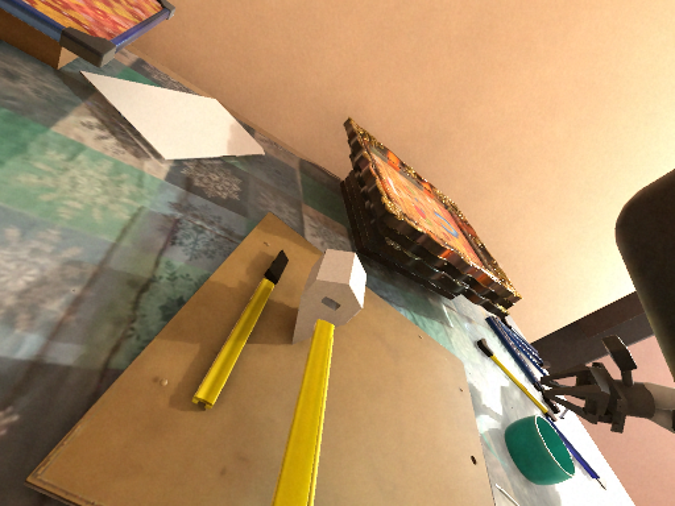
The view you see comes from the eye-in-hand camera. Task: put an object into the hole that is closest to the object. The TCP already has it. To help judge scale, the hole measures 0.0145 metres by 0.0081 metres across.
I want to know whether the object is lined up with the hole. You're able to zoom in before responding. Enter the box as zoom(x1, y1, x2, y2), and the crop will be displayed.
zoom(250, 260, 390, 400)
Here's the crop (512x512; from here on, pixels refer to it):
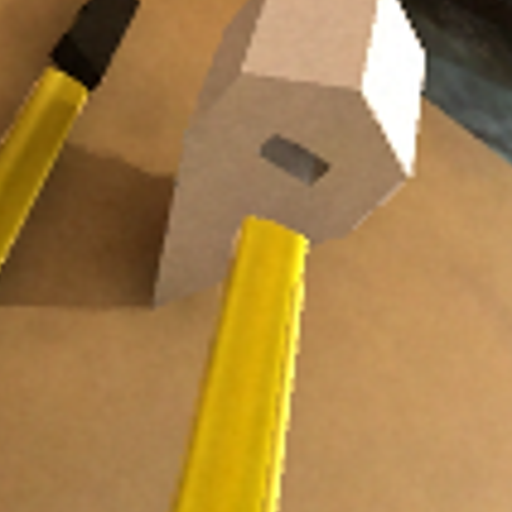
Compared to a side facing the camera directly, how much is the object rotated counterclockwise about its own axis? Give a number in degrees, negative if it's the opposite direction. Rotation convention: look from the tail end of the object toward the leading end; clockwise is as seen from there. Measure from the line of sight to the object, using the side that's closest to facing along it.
-12
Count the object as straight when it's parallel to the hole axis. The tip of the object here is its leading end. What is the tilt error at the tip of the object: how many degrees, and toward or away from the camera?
8° away from the camera
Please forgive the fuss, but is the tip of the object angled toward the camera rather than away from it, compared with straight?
No
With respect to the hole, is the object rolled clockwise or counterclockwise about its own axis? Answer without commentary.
counterclockwise
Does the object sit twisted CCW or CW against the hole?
It sits twisted 13° CCW.
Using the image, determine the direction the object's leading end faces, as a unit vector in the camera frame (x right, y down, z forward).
[0.08, -0.40, 0.91]
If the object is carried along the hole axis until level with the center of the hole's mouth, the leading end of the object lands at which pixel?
[291, 161]
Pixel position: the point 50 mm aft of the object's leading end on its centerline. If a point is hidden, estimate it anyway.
[233, 438]
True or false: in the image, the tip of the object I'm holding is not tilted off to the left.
False
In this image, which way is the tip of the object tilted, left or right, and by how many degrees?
Left, 2 degrees
